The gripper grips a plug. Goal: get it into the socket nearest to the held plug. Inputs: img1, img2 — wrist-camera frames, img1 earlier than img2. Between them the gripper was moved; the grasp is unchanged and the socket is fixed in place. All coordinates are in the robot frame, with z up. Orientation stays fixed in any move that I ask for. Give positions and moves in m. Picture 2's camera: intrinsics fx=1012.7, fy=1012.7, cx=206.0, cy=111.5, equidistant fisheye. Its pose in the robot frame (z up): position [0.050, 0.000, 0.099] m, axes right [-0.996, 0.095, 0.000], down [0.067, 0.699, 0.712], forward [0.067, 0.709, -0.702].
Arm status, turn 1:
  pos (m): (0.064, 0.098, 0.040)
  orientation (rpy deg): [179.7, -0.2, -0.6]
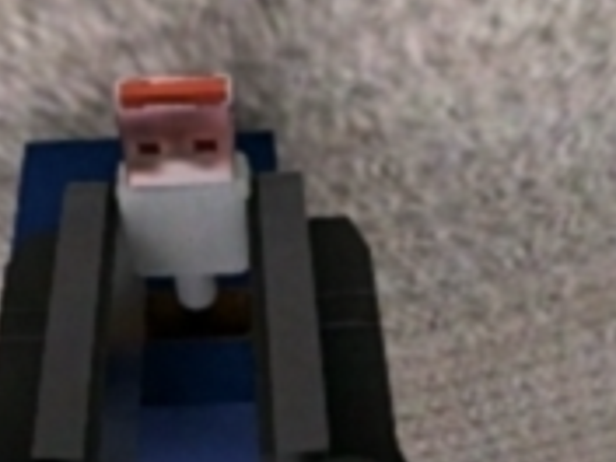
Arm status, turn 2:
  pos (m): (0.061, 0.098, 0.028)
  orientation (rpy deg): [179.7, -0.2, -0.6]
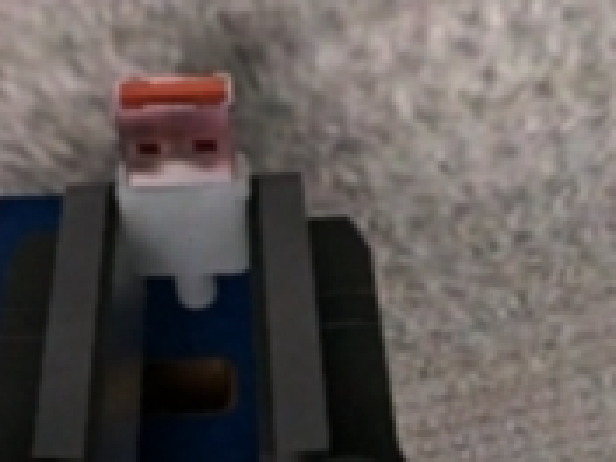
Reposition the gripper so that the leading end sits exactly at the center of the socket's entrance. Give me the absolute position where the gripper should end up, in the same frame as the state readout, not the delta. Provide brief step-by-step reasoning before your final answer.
Now at (0.061, 0.098, 0.028)
Move by (0.004, 0.006, 0.010)
x: 0.061 + 0.004 = 0.065
y: 0.098 + 0.006 = 0.104
z: 0.028 + 0.010 = 0.038
Answer: (0.065, 0.104, 0.038)
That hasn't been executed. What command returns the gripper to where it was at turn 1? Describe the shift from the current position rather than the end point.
(0.003, 0.000, 0.012)
